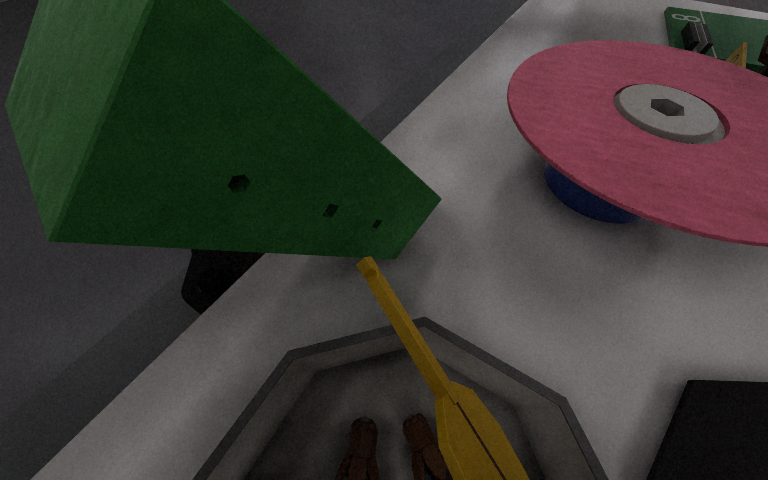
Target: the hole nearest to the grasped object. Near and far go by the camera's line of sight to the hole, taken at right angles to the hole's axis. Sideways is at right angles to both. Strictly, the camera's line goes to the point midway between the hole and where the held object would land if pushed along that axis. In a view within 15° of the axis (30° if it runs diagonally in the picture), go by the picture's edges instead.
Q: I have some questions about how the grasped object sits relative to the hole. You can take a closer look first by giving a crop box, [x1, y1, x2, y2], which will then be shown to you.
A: [280, 180, 450, 350]
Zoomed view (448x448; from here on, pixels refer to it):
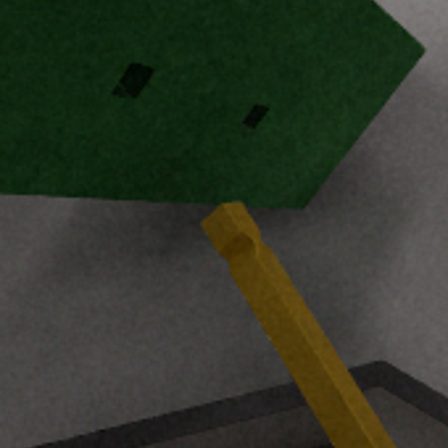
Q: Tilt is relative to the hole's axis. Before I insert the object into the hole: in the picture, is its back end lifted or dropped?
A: Dropped
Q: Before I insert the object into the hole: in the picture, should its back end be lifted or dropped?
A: Lifted
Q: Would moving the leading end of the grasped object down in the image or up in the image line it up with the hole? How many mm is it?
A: up, 4.7 mm
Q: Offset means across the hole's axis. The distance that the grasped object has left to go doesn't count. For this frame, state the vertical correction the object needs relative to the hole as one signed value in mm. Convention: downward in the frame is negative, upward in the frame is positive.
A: +4.7 mm
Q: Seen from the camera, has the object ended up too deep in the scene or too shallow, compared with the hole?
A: Too deep
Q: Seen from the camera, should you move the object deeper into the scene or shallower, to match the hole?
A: Shallower
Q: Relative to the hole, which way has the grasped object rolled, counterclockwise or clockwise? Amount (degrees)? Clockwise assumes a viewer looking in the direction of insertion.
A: Can't tell exactly from this view: somewhere between 14° clockwise and 17° counterclockwise. A closer look or another angle would help.
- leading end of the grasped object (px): (220, 211)
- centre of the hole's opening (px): (133, 81)
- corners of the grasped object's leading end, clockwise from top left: (198, 223), (222, 201), (242, 201), (218, 221)
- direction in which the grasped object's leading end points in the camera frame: [-0.52, -0.79, 0.32]
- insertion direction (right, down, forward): [-0.68, -0.62, 0.39]
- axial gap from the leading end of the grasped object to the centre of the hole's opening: 21.0 mm
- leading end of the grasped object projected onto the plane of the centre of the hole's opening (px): (129, 122)
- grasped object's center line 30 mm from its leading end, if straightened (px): (379, 368)
